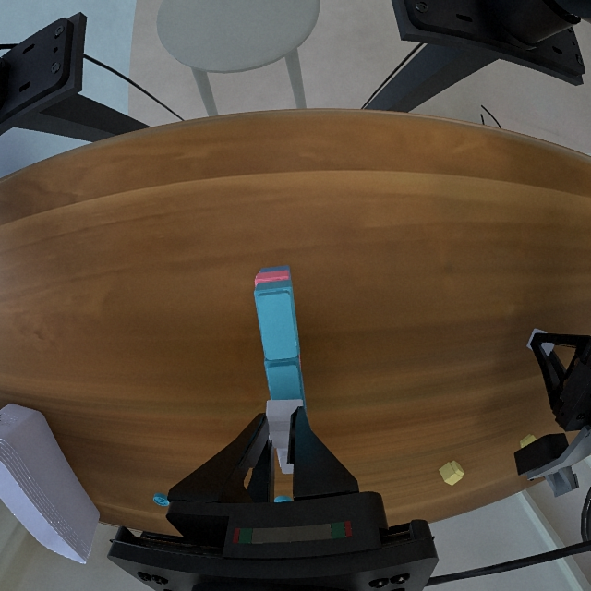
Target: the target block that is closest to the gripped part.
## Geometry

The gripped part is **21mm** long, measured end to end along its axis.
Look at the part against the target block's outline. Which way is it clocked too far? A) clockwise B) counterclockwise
A
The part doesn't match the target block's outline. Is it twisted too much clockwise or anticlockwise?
clockwise
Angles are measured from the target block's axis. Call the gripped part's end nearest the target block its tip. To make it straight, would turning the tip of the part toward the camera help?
No
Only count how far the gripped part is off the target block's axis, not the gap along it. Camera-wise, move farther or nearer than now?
Nearer
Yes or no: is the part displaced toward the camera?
No
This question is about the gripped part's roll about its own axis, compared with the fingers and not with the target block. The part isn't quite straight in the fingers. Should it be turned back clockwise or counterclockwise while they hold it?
It should be turned back counterclockwise, 9 degrees.
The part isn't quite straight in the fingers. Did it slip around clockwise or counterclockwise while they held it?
It slipped around clockwise, 9 degrees.
